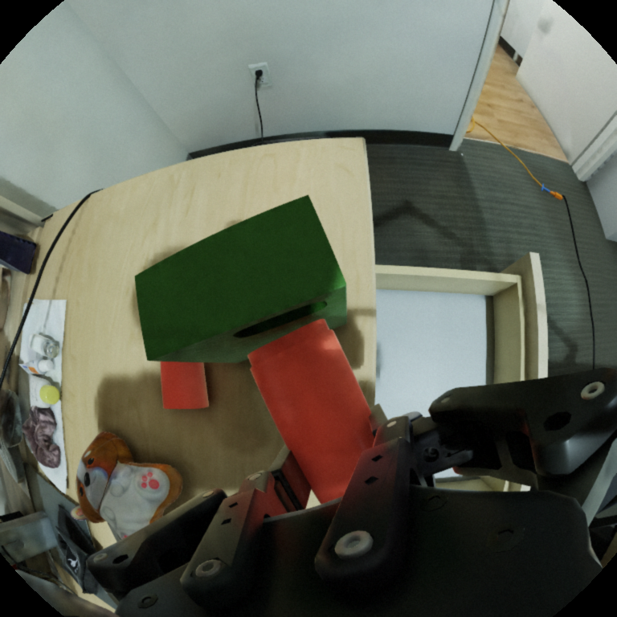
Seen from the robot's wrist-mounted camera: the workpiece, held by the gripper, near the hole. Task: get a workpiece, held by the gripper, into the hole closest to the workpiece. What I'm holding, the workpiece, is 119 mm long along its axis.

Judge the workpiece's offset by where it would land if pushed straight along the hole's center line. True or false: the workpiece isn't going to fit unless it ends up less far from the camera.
True

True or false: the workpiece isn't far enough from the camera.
False

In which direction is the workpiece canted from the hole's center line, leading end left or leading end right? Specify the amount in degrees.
left, 5.8 deg

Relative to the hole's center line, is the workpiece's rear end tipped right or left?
right

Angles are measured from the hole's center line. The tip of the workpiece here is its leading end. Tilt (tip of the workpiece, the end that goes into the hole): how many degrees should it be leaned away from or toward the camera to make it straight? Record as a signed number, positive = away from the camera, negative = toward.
-1.5°

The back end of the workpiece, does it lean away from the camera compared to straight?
No
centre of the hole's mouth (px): (279, 320)
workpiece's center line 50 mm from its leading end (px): (331, 434)
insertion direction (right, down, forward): [-0.33, -0.92, 0.22]
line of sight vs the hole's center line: 77.6 deg
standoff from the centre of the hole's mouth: 6.6 mm
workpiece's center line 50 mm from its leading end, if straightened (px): (321, 438)
